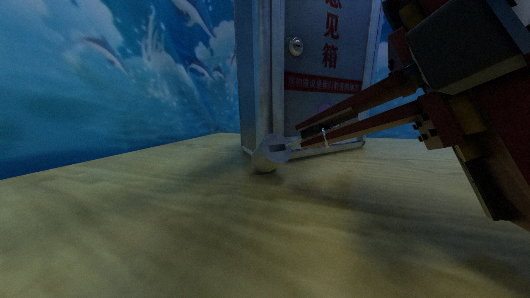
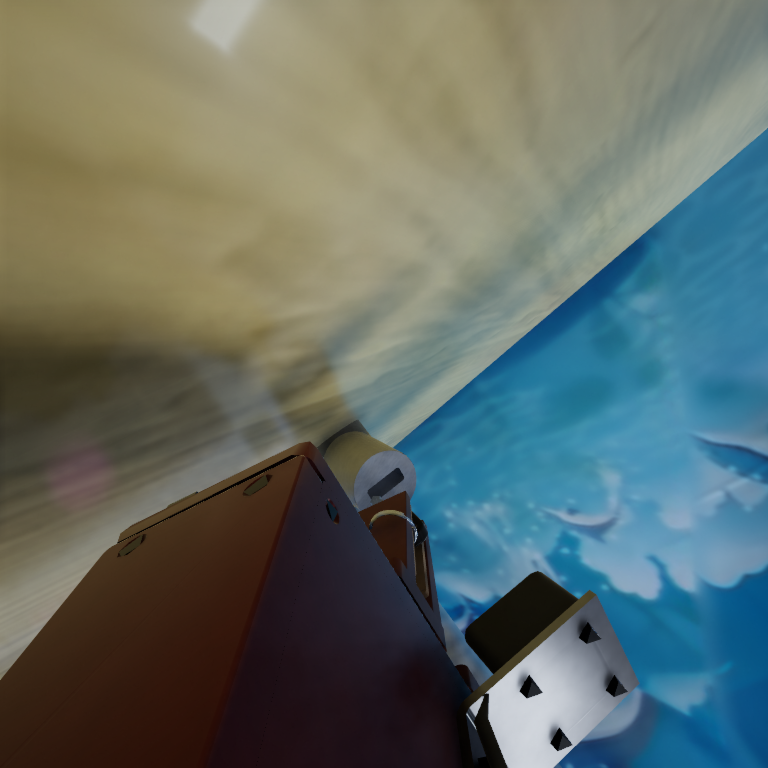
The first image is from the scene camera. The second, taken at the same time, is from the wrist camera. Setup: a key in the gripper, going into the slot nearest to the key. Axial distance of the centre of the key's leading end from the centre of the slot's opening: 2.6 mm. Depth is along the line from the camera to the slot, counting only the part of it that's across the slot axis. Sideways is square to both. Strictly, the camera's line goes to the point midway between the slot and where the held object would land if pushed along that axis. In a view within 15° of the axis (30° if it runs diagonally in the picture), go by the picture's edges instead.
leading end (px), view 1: [285, 146]
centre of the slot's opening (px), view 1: [277, 147]
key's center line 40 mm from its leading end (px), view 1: [320, 129]
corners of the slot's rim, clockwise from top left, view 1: [268, 145], [284, 143], [286, 150], [270, 152]
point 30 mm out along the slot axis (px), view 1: [293, 134]
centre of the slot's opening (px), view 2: [386, 484]
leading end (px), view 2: [373, 497]
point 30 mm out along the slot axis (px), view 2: [422, 509]
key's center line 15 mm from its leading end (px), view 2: [382, 512]
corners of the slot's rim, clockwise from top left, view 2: [366, 491], [398, 466], [405, 478], [373, 503]
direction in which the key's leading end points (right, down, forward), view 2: [-0.25, -0.19, 0.95]
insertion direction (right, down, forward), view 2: [-0.45, -0.13, 0.88]
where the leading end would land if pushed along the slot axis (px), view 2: [371, 495]
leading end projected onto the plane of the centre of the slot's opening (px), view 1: [284, 147]
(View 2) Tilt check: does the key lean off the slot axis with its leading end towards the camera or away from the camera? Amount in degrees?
away, 8°
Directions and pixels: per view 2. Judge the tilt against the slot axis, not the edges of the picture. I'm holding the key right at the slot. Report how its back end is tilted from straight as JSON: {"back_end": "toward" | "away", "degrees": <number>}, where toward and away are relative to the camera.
{"back_end": "toward", "degrees": 8}
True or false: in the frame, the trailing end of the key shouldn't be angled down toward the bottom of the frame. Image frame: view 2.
True
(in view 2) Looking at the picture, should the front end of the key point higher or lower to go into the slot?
lower
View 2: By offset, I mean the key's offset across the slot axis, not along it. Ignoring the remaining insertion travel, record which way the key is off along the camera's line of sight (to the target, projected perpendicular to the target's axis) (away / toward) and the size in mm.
Toward, 3.1 mm
